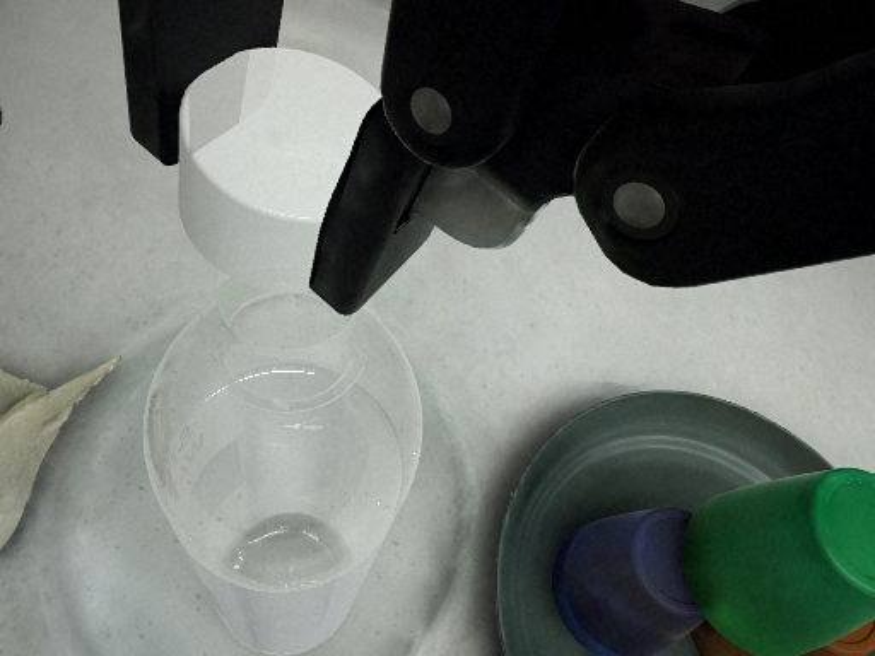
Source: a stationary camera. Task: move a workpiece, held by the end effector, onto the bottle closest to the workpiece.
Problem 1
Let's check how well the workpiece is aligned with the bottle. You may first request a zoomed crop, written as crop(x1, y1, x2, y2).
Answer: crop(0, 30, 540, 570)
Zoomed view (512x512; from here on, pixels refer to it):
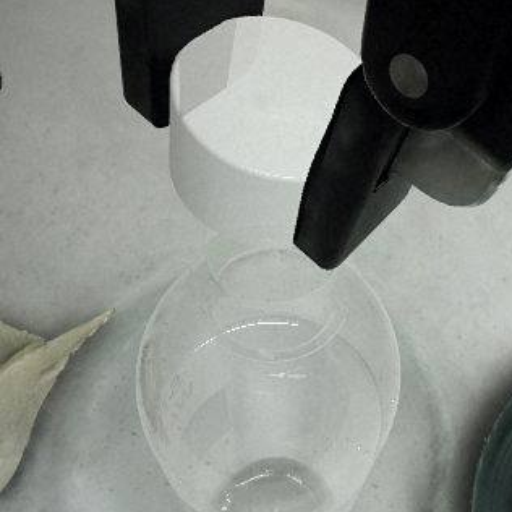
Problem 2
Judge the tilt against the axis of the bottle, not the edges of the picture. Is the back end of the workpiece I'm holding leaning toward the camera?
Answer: Yes.
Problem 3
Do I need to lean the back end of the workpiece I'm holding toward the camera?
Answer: No.
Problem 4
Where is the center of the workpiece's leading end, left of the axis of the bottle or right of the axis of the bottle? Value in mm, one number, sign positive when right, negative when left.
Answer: -1.3
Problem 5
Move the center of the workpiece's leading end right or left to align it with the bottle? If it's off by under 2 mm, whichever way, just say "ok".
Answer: ok
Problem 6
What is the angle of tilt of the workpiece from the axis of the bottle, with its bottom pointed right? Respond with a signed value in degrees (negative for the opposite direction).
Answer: -7
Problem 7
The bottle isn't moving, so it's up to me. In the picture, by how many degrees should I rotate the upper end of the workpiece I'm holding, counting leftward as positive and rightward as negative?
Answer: 7°
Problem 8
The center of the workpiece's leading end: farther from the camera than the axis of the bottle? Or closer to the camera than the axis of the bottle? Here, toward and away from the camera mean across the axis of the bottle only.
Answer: closer
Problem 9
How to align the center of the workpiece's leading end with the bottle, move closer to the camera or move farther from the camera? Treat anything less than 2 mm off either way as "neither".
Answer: neither
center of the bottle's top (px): (274, 287)
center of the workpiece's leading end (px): (267, 167)
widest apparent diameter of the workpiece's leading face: 191 px
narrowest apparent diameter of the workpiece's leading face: 148 px
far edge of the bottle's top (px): (274, 224)
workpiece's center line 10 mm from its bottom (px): (276, 127)
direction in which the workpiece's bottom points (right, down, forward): [-0.31, 0.45, 0.84]
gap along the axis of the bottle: 42.1 mm
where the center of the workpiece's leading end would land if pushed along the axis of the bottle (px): (268, 294)
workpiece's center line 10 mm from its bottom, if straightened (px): (267, 124)
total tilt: 8°
